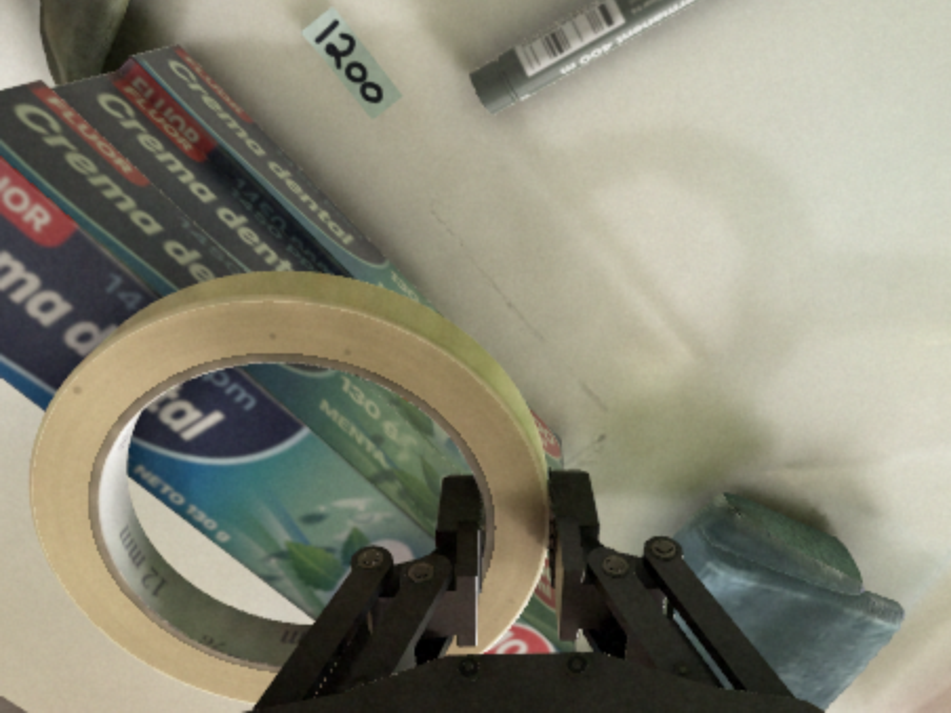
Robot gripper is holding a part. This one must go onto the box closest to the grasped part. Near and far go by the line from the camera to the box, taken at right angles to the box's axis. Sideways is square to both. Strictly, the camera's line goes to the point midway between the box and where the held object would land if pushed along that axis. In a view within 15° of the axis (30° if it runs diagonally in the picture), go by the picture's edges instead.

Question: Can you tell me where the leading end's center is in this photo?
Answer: [310, 491]
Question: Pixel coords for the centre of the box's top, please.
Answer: [253, 483]
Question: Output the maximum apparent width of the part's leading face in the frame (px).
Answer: 490
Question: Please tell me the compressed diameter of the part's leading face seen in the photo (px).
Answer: 392
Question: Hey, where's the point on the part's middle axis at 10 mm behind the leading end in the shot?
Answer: [299, 520]
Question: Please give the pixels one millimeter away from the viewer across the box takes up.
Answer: 3.7
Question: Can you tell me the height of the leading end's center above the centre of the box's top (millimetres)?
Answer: 1.3
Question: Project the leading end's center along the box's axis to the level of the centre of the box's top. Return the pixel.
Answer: [311, 487]
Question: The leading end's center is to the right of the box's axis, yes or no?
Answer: Yes
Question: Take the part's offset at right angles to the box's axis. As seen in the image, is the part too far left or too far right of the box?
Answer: Too far right
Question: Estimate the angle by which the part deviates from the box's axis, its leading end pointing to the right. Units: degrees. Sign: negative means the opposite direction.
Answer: -1
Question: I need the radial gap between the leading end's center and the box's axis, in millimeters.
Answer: 12.7
